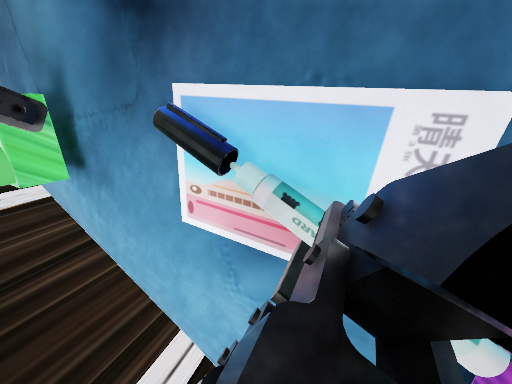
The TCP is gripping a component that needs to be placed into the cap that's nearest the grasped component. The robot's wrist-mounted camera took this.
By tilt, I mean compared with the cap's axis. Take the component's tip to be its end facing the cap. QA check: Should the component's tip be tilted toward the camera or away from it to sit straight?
The tip should be tilted 2.2° toward the camera.
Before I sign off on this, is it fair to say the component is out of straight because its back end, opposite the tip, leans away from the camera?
No
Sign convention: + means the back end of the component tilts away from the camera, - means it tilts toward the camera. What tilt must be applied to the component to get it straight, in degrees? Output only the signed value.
+2.2
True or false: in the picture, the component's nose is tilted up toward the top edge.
True
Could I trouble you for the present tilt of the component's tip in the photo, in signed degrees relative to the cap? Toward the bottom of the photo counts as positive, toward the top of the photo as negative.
-2.3°
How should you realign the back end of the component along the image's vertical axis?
Tilt it up
